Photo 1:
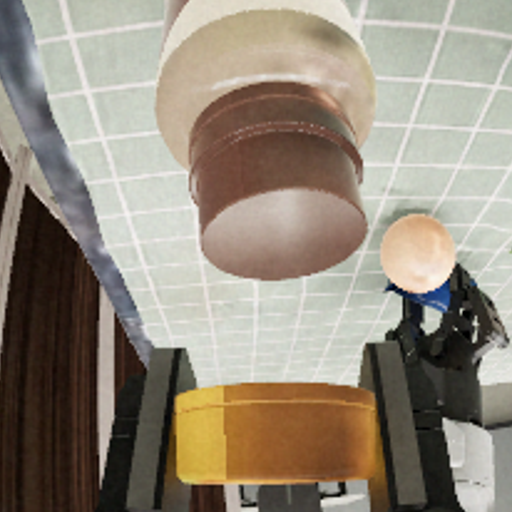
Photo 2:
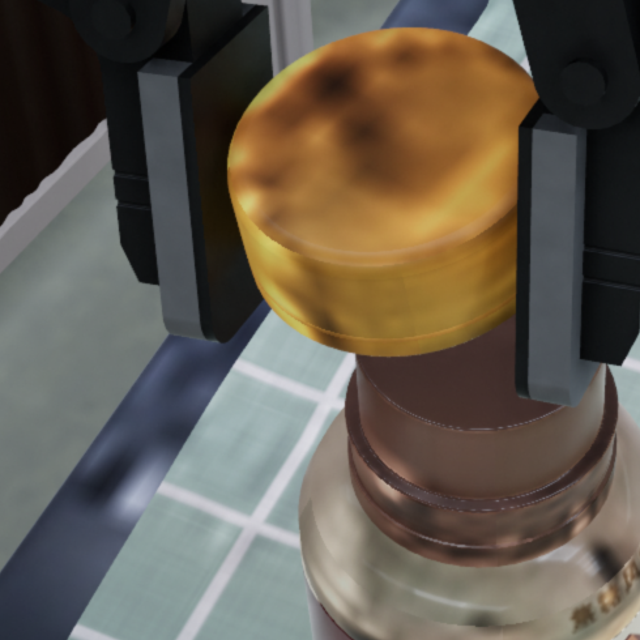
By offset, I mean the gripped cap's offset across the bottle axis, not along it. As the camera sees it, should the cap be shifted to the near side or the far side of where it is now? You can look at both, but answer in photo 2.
the far side
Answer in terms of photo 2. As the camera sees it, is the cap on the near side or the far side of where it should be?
the near side
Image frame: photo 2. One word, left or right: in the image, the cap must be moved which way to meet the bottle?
right
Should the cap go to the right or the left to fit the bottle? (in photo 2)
It should go to the right.
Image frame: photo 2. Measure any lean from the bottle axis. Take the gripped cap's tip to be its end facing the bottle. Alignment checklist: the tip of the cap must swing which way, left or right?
left
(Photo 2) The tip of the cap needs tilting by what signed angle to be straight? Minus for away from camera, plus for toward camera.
+4°
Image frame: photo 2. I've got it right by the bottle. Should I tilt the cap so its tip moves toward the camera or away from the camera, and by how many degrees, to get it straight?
Tip toward the camera, 4°
